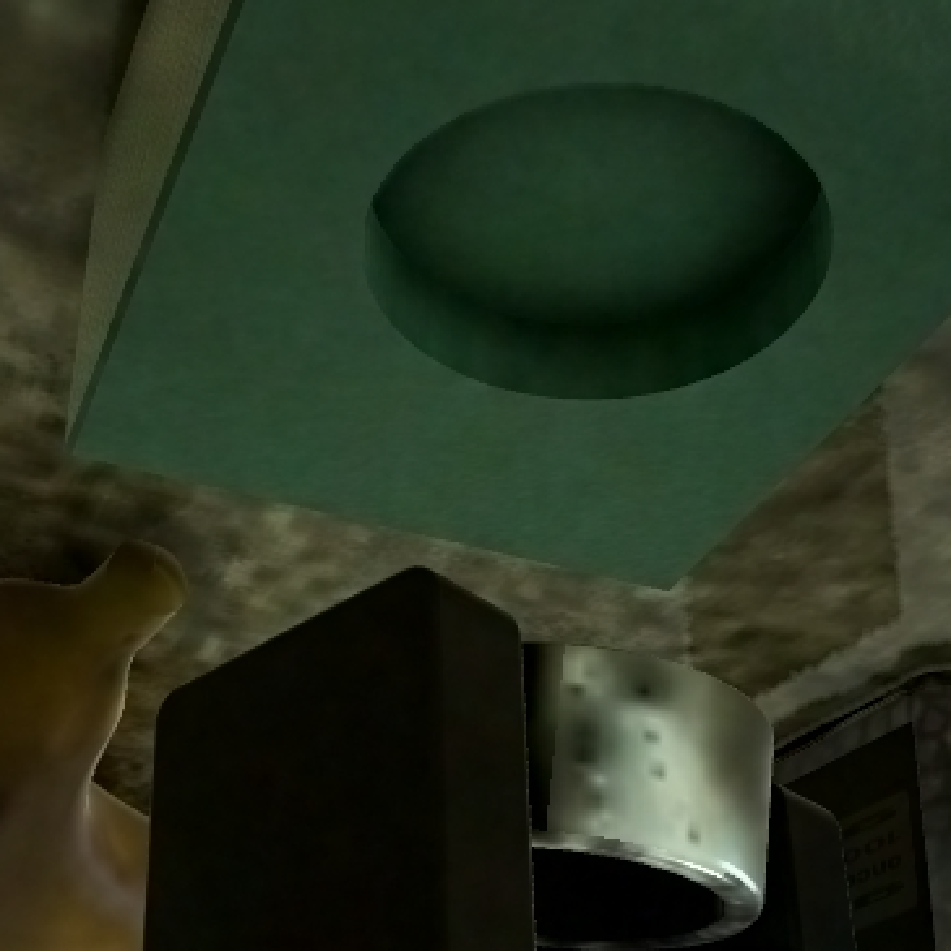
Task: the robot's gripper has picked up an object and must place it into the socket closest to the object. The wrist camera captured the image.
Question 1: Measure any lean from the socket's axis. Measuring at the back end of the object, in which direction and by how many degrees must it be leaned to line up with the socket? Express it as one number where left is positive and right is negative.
-6.2°
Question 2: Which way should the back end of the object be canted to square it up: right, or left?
It should be canted right.
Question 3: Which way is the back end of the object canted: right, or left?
It's canted left.
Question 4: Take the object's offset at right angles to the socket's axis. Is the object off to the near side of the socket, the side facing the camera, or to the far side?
far
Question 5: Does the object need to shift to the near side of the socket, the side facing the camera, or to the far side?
near
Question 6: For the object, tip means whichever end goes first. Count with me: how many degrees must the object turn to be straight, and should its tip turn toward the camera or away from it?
5.0 degrees, away from the camera.
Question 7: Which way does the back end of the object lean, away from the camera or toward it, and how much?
Away from the camera, 5.0 degrees.
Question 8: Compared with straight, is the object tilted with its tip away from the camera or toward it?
It's tilted with its tip toward the camera.
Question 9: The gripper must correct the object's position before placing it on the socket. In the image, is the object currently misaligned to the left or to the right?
To the left
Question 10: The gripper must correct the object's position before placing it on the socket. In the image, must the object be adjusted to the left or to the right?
To the right
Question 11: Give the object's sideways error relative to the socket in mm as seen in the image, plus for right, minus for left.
-2.1 mm
